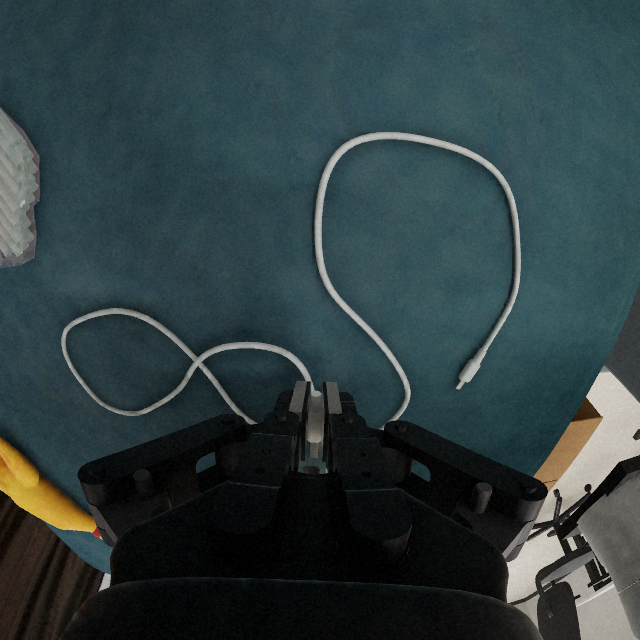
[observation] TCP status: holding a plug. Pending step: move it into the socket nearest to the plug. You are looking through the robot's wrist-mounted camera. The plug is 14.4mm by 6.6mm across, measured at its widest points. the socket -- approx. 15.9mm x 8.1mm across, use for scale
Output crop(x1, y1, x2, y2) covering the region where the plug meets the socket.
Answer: crop(250, 370, 430, 550)
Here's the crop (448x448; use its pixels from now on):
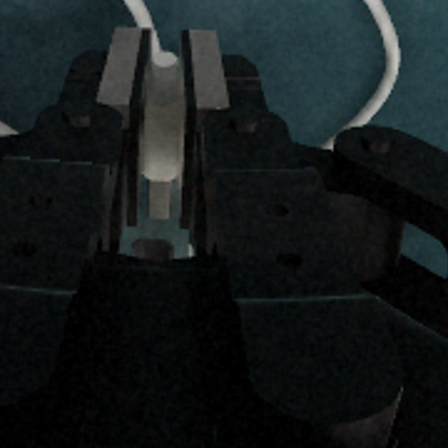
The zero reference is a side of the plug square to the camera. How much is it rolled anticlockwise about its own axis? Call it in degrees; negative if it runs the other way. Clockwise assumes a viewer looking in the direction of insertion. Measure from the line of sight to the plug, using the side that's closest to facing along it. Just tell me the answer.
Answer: 0
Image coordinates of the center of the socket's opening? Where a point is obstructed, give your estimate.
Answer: (152, 271)
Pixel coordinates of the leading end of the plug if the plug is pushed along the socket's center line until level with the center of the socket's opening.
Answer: (153, 235)
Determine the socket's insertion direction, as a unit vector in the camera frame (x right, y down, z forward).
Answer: [-0.11, 0.88, 0.47]
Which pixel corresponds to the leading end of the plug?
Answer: (159, 194)
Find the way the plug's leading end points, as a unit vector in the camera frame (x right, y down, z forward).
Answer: [-0.03, 0.88, 0.48]
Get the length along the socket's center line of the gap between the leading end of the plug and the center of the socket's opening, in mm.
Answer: 13.9
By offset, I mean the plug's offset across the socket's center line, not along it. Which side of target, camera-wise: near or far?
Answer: Far.
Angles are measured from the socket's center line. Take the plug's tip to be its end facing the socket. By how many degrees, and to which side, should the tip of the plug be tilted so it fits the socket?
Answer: 4° to the left
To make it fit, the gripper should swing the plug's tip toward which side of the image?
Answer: Left
